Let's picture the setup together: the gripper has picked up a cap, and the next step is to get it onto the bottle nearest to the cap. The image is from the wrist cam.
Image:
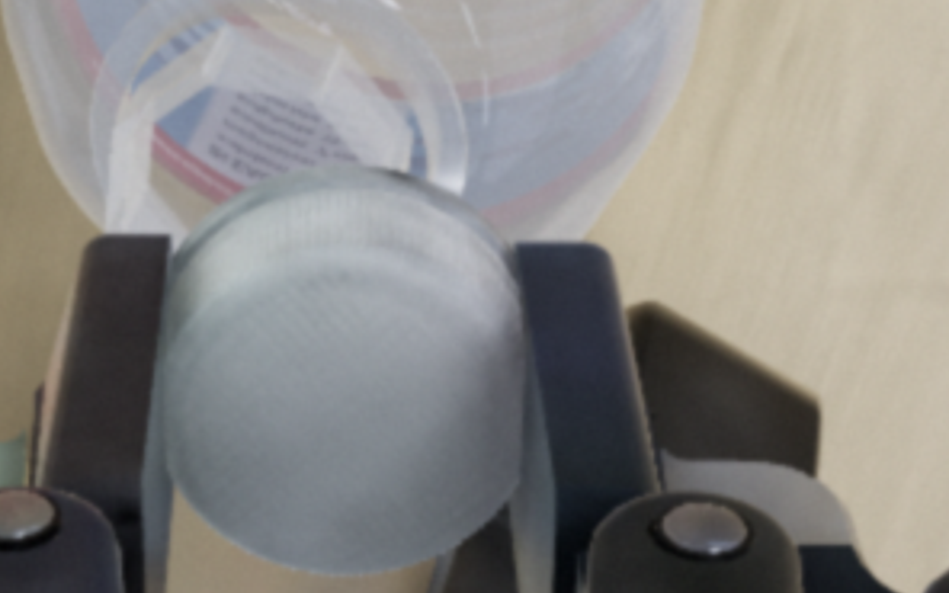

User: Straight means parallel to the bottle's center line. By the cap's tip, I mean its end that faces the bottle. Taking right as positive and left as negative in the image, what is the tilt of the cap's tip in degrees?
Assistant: -10°
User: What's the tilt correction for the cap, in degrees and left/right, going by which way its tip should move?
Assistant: 10° right
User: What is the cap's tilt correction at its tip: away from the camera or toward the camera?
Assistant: The tip needs 4° toward the camera.
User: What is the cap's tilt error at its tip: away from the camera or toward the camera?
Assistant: The tip is off by 4° away from the camera.
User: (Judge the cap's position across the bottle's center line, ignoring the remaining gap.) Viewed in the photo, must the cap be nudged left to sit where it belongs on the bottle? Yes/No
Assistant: Yes
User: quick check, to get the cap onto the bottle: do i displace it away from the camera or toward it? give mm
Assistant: toward the camera, 4.8 mm
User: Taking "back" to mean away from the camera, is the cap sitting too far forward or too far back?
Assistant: too far back
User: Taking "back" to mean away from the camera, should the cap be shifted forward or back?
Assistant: forward
